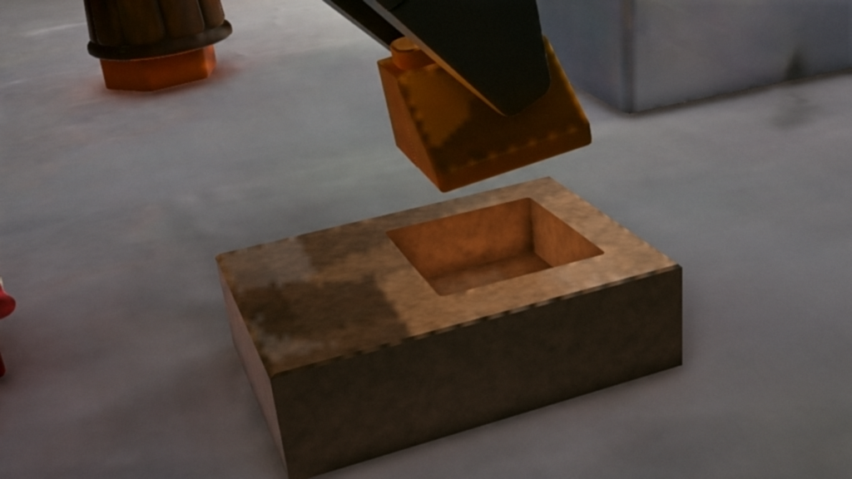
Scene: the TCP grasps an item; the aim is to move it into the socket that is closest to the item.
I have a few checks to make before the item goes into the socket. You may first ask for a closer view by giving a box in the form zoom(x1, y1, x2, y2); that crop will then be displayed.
zoom(330, 9, 800, 479)
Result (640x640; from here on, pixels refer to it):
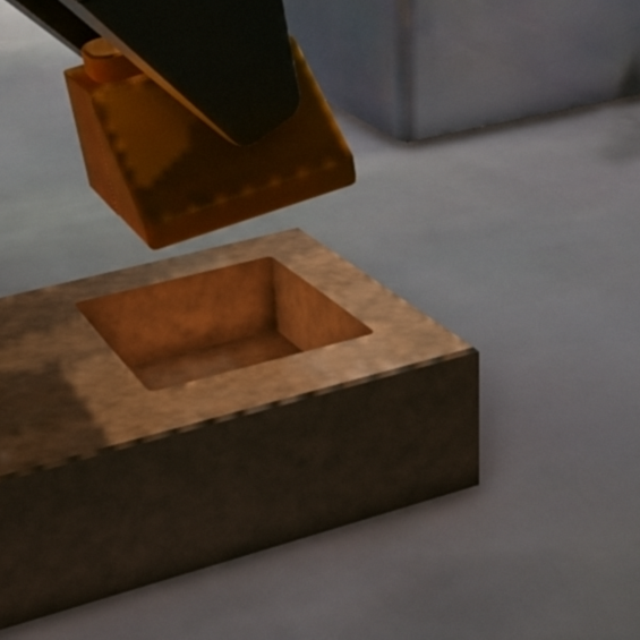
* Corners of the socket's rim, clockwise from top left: [72, 303], [272, 255], [376, 332], [149, 392]

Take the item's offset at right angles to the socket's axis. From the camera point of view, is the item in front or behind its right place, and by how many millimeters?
Behind, 1 mm

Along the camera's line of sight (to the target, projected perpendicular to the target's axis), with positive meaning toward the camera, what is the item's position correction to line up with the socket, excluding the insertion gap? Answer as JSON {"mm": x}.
{"mm": 1}

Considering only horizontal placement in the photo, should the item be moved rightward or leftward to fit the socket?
It should be moved leftward.

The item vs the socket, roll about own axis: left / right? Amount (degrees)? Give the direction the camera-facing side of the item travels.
2.2° left

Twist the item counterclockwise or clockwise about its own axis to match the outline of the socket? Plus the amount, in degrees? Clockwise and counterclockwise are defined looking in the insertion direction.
2.2° counterclockwise

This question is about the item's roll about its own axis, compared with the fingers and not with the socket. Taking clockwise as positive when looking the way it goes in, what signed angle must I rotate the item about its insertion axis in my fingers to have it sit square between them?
-3.3°
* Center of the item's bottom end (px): [216, 184]
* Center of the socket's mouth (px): [216, 317]
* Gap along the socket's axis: 21 mm

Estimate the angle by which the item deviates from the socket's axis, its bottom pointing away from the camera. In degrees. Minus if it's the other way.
2.9
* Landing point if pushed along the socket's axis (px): [226, 313]

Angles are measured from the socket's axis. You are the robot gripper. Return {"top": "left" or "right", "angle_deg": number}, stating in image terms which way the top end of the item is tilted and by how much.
{"top": "left", "angle_deg": 5.9}

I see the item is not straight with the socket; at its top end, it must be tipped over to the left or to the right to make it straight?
It must be tipped to the right.
